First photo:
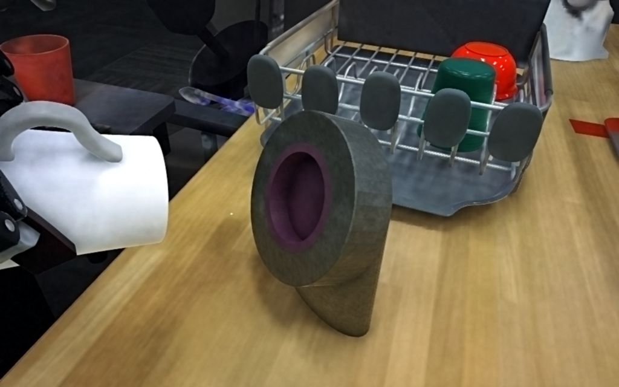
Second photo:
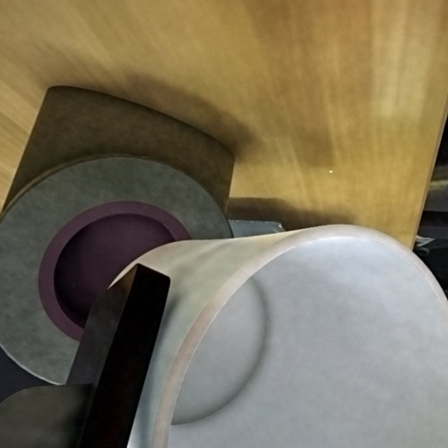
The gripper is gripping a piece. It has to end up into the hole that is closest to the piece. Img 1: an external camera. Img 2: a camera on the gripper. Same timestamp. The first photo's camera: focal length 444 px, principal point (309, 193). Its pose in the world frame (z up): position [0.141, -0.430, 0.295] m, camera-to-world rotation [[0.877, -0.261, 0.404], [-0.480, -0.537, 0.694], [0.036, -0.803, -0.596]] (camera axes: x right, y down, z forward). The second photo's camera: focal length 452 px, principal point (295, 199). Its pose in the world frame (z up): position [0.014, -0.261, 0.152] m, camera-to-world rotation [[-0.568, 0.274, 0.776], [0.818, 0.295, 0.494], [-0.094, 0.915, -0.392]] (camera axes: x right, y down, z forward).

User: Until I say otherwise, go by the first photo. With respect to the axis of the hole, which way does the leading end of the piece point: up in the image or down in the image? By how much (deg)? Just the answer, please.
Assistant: up, 9°
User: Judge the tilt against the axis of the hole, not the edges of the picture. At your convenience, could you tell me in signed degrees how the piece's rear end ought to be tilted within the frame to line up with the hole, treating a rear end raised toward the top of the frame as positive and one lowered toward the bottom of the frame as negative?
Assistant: +9°
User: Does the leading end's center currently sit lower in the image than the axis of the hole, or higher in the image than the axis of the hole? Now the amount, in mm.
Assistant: lower, 4.1 mm
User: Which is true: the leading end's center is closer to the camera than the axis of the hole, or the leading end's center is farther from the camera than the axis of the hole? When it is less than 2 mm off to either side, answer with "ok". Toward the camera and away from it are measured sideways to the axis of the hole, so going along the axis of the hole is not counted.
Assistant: farther
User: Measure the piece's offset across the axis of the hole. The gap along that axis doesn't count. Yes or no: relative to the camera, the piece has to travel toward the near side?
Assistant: Yes
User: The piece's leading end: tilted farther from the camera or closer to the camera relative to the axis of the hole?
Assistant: closer
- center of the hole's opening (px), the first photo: (295, 197)
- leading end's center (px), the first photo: (155, 189)
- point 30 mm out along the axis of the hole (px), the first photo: (259, 193)
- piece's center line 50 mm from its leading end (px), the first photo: (59, 195)
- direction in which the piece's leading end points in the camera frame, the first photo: [0.85, -0.07, 0.52]
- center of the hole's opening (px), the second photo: (124, 275)
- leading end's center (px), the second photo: (189, 332)
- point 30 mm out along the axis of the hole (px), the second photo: (134, 292)
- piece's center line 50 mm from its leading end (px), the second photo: (258, 369)
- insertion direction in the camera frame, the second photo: [-0.48, -0.12, 0.87]
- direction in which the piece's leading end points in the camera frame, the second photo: [-0.55, 0.06, 0.84]
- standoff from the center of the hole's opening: 96.9 mm
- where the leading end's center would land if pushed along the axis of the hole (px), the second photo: (138, 263)
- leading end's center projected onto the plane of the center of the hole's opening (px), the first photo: (288, 202)
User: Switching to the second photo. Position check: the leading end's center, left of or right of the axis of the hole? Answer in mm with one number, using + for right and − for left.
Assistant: 7.3
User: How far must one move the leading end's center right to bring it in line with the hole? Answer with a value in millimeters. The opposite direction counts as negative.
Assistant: -7.3
